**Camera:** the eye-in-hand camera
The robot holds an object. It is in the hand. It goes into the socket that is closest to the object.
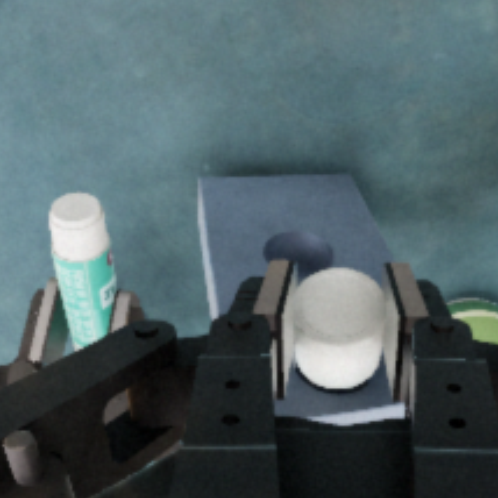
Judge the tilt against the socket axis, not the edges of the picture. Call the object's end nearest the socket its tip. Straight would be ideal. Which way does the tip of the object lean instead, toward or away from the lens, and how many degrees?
Away from the lens, 12°
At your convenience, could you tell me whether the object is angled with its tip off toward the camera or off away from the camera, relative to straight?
Away
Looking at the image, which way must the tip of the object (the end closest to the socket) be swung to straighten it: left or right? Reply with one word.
left
